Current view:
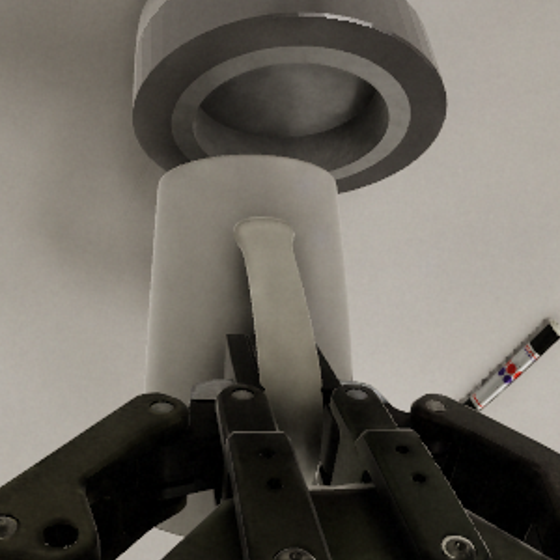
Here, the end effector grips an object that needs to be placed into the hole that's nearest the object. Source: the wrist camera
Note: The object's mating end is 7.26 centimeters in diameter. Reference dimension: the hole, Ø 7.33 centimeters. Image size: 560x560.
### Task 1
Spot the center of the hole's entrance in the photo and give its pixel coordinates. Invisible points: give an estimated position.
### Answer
[291, 128]
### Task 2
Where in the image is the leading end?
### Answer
[247, 184]
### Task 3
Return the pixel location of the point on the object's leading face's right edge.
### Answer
[335, 184]
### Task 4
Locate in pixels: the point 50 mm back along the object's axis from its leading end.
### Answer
[249, 310]
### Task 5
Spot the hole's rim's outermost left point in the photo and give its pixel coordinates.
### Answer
[194, 135]
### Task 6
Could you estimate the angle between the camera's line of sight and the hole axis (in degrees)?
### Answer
55°
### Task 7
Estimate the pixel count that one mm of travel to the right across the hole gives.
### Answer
2.7
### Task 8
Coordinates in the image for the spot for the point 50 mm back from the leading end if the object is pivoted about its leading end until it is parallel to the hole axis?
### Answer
[252, 304]
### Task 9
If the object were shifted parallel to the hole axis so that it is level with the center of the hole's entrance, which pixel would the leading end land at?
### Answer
[245, 159]
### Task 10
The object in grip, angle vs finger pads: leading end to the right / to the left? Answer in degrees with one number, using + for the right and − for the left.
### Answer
0
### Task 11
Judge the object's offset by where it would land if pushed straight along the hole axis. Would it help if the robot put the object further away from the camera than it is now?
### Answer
No
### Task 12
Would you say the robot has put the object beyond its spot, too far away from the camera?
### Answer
Yes
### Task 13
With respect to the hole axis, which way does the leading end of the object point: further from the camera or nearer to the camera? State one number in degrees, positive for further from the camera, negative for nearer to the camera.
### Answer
-12
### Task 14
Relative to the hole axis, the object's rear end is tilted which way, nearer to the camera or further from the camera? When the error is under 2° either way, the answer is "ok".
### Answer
further
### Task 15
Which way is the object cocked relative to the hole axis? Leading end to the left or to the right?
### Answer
right
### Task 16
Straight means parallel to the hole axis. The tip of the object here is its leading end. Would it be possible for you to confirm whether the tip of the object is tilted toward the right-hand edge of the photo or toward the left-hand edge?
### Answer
It is tilted toward the right-hand edge.
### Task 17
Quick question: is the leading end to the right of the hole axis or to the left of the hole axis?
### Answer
left
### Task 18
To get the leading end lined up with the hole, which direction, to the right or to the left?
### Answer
right
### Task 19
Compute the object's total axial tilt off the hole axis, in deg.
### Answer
12°
